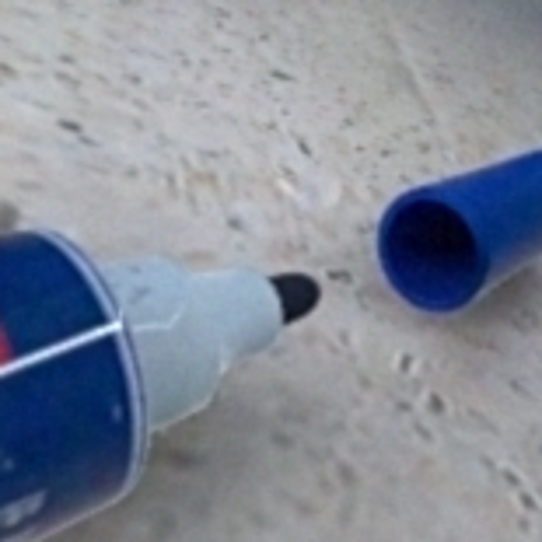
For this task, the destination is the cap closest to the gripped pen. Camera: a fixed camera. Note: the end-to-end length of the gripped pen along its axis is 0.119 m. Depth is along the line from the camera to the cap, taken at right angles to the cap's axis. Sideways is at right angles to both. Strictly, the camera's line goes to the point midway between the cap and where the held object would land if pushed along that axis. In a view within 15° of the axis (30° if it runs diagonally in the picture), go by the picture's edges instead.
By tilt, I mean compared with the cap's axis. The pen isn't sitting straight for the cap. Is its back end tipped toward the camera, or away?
Away
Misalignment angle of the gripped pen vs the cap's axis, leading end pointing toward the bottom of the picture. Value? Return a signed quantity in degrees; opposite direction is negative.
5
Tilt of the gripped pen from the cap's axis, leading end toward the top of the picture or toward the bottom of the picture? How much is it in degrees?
5 degrees down
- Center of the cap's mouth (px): x=429, y=251
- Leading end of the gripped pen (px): x=315, y=288
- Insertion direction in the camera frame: [0.52, -0.24, 0.82]
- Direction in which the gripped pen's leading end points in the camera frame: [0.59, -0.18, 0.78]
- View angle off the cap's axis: 33 degrees
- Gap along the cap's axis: 22.7 mm
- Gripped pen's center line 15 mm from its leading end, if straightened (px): x=190, y=344
